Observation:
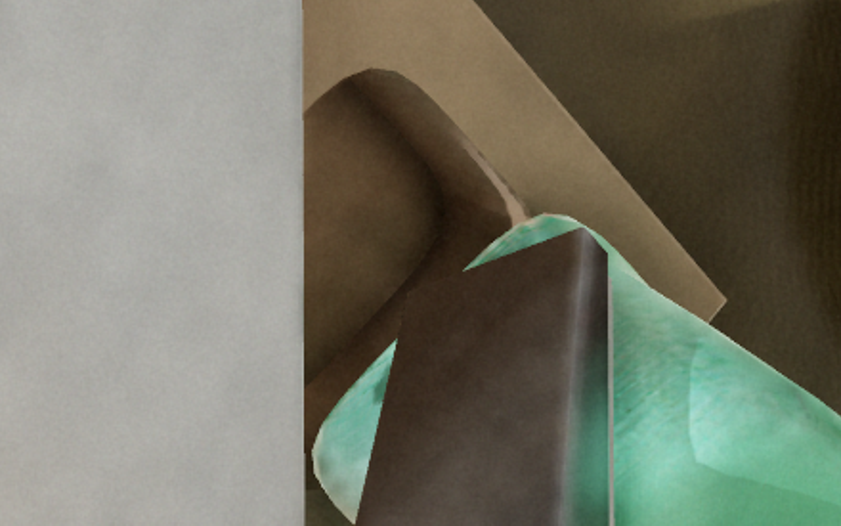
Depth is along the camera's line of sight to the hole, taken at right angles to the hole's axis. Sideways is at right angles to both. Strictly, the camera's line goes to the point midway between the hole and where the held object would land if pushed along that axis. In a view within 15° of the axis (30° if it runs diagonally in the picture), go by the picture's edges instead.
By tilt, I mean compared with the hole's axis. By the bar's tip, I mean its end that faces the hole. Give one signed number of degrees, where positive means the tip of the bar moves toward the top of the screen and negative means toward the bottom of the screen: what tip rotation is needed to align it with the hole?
-6.6
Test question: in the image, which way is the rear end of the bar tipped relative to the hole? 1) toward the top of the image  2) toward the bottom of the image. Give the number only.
2
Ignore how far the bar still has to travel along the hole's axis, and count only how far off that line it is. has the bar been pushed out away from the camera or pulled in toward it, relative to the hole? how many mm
pushed out away from the camera, 27.4 mm
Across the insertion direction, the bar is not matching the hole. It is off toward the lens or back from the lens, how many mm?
Back from the lens, 27.4 mm.
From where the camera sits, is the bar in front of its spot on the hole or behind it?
behind
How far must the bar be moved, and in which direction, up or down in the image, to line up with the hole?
2.8 mm up
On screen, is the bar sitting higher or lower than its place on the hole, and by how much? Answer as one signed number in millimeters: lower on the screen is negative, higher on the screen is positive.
-2.8 mm
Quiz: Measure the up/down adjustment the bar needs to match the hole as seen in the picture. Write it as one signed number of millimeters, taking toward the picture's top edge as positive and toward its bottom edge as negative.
+2.8 mm
